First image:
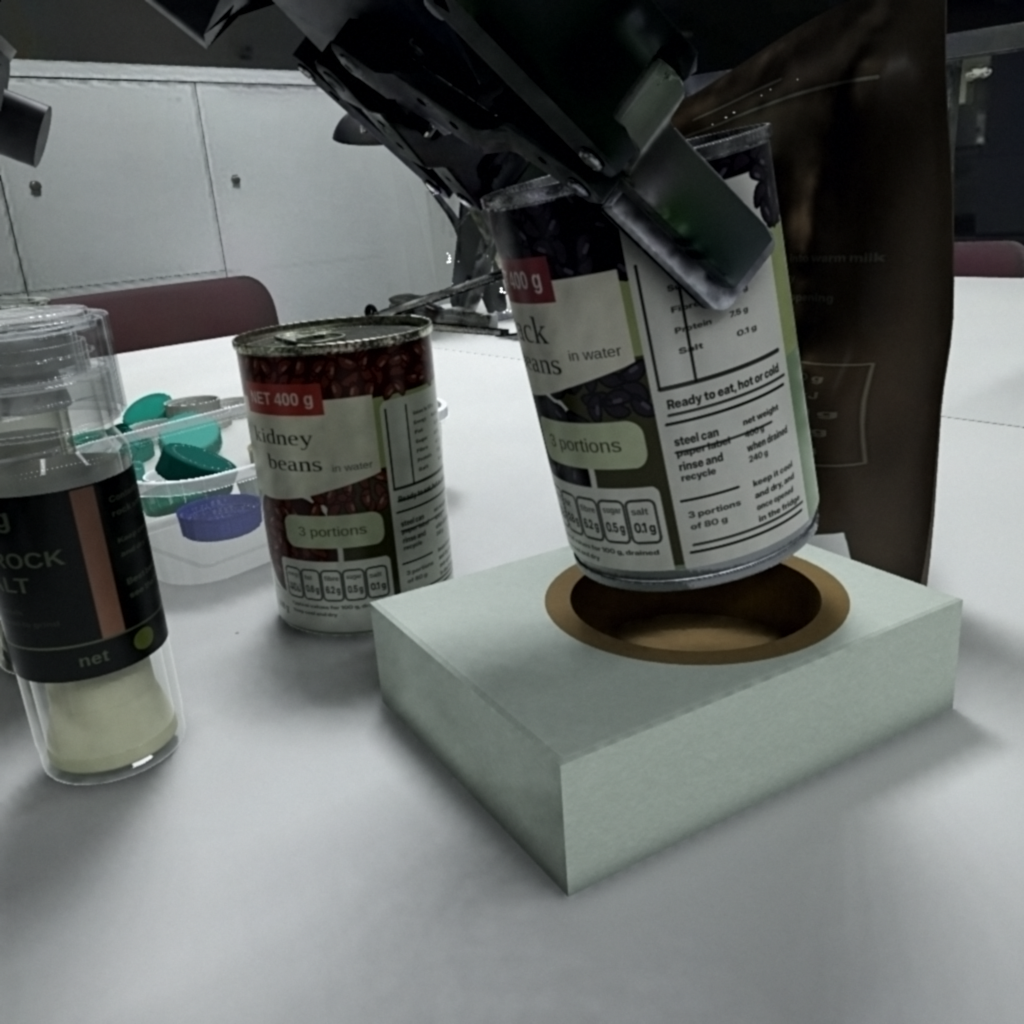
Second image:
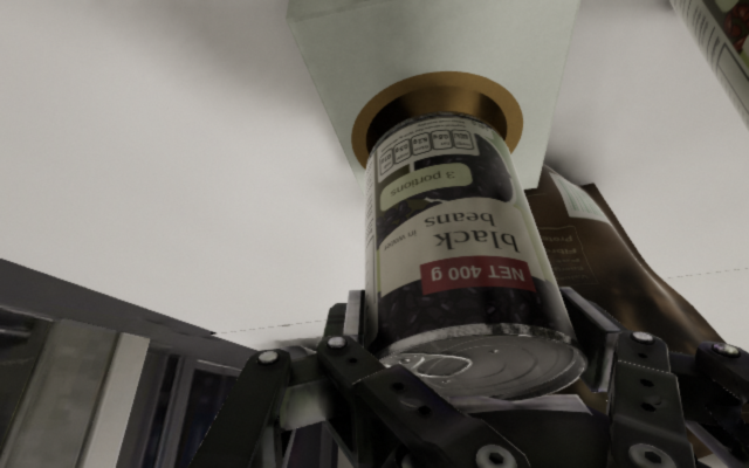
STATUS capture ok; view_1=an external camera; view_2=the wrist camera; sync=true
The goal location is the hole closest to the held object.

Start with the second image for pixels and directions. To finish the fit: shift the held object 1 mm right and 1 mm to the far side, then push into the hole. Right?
No. Tilt the held object's back end 3° left and 10° to the far side, pivoting on its leading end. Then make that move, and push it straight in.
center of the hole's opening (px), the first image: [692, 593]
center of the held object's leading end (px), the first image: [693, 533]
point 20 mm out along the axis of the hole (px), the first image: [692, 532]
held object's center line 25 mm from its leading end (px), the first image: [678, 455]
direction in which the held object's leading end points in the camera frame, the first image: [0.24, 0.91, 0.35]
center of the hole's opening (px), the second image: [435, 141]
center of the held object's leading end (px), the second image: [435, 171]
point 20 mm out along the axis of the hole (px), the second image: [437, 171]
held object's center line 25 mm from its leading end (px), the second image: [441, 206]
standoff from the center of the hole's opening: 20 mm
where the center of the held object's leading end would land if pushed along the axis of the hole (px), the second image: [432, 141]
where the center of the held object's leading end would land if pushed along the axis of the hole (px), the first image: [693, 595]
